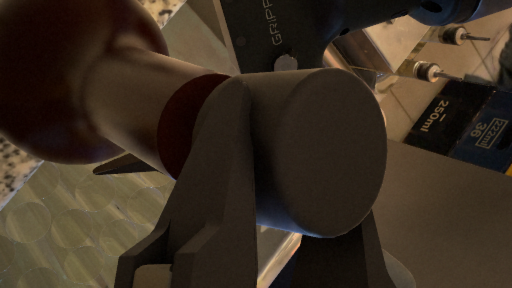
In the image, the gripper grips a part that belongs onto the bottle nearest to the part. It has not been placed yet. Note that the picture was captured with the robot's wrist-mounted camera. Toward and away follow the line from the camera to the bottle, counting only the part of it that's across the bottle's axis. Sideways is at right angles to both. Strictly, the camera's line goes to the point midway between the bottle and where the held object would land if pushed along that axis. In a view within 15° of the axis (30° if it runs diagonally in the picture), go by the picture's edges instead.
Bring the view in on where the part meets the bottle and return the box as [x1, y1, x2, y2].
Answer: [100, 0, 380, 280]
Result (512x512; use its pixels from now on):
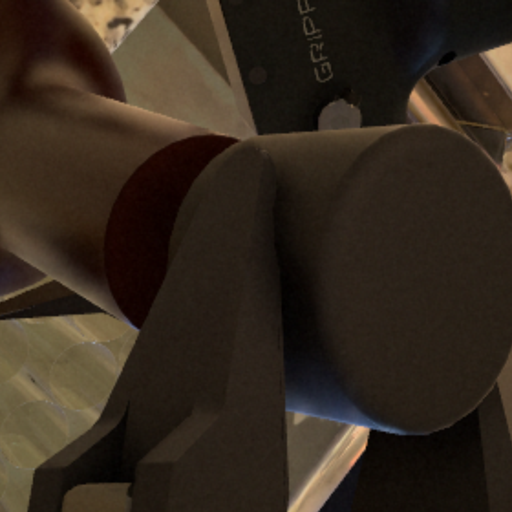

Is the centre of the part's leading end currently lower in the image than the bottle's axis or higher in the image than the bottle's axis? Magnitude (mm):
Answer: Higher, 0.6 mm

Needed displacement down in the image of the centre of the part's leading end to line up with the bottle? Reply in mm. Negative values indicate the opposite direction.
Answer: 0.6

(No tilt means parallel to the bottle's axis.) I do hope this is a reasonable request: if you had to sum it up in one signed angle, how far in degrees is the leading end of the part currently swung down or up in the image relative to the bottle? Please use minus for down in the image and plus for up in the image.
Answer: -13°

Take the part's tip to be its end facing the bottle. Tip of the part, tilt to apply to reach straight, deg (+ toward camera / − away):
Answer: -6°

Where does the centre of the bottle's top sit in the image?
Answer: (209, 244)

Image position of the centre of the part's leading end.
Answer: (277, 269)

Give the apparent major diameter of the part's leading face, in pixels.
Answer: 269 px

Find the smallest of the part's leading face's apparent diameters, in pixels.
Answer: 202 px

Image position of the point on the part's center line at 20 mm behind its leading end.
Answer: (407, 278)

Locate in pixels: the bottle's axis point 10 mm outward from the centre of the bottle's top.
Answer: (247, 261)

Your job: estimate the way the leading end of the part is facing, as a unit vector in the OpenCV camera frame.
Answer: [-0.66, -0.04, 0.75]

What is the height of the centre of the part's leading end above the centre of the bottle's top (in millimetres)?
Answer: 16.6 mm

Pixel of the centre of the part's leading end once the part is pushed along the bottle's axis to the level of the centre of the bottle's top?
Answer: (211, 240)

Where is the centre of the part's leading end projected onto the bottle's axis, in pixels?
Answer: (275, 274)

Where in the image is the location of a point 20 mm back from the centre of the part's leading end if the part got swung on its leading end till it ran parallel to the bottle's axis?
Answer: (379, 314)
